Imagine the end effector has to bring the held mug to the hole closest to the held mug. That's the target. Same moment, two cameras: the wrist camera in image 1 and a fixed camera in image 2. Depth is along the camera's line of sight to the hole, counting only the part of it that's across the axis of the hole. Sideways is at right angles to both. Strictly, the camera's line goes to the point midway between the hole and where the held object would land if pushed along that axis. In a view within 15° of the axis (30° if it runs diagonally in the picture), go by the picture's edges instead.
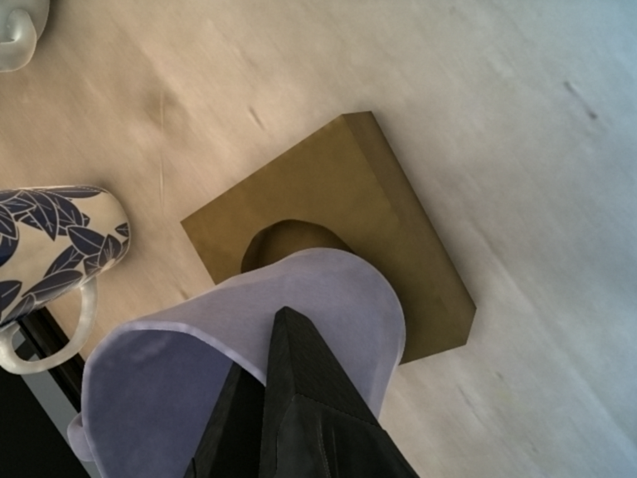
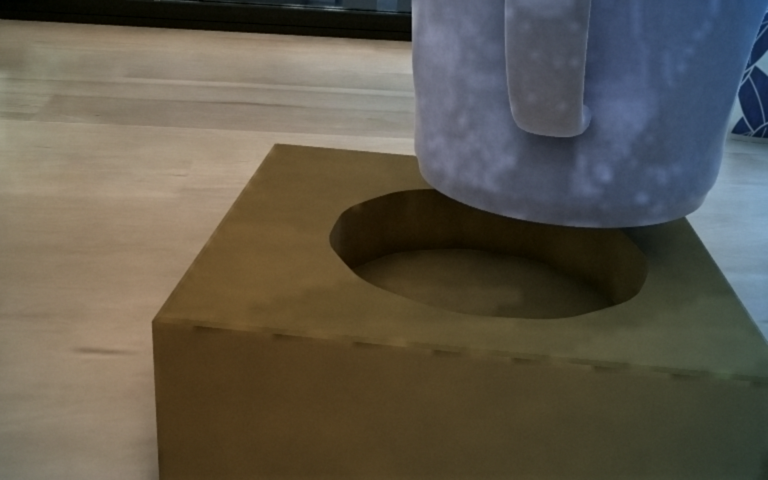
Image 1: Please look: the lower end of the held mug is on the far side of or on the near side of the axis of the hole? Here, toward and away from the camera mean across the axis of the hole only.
Near side

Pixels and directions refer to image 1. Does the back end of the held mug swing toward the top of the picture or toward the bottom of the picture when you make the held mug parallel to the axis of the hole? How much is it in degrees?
1° down

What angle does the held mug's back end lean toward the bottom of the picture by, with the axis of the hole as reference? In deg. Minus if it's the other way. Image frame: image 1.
-1

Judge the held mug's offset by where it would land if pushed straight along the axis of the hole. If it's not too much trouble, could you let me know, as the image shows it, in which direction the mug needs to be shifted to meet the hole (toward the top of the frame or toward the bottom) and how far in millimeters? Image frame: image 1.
Toward the top of the frame, 20.3 mm

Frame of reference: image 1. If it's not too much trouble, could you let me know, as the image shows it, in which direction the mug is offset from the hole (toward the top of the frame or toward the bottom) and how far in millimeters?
Toward the bottom of the frame, 20.3 mm

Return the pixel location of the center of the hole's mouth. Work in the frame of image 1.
(301, 289)

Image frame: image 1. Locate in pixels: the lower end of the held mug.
(333, 318)

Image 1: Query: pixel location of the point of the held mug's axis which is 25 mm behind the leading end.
(309, 342)

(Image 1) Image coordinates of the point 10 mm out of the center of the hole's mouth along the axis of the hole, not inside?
(292, 297)

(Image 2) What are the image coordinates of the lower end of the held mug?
(558, 174)

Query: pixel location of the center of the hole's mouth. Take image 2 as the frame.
(487, 242)

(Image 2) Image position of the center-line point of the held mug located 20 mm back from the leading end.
(569, 92)

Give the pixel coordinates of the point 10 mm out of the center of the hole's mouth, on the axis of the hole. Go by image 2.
(492, 202)

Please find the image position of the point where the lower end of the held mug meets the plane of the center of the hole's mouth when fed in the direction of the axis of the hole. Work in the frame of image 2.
(551, 222)

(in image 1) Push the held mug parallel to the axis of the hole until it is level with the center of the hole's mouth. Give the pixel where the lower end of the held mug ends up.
(343, 307)
